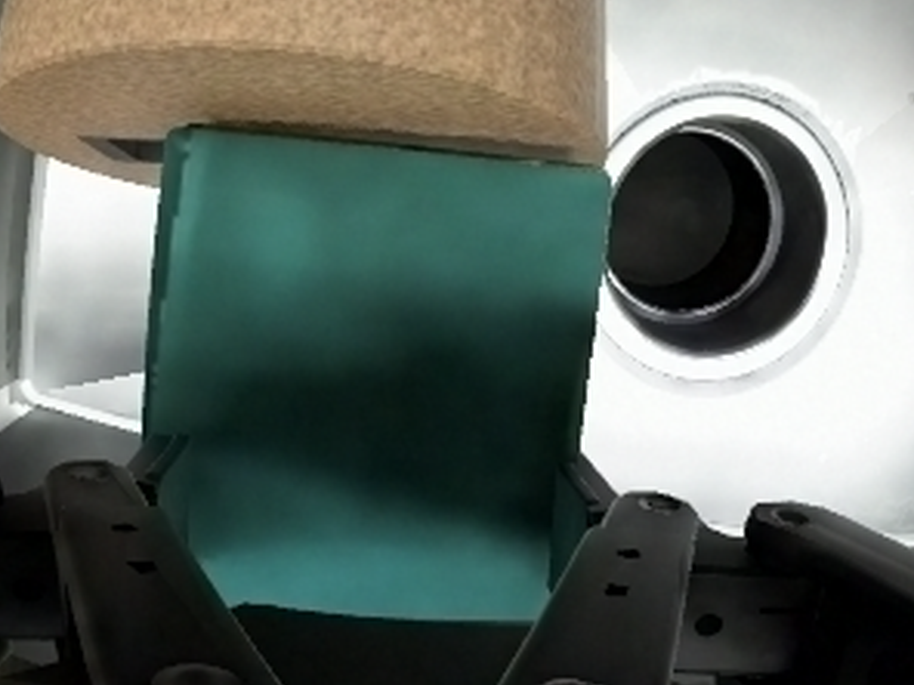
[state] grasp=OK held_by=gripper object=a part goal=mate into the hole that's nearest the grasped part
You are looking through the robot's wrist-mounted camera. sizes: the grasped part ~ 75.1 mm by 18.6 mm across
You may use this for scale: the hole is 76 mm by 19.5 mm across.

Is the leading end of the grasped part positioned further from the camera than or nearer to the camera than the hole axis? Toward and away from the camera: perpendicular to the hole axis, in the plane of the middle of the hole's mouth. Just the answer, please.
nearer
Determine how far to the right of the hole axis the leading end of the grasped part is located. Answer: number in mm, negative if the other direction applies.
19
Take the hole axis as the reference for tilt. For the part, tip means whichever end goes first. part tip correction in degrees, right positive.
-2
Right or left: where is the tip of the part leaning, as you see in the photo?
right
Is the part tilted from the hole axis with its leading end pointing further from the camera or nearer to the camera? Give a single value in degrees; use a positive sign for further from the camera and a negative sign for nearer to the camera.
-9
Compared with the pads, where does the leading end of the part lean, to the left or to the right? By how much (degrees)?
right, 2°
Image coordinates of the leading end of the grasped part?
(394, 143)
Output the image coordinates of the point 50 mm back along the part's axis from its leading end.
(365, 431)
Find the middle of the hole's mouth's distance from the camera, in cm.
16.7 cm
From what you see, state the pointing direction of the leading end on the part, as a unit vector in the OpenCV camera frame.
[0.10, -0.99, 0.01]
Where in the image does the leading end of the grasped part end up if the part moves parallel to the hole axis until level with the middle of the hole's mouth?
(395, 127)
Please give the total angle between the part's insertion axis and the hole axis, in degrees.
9°
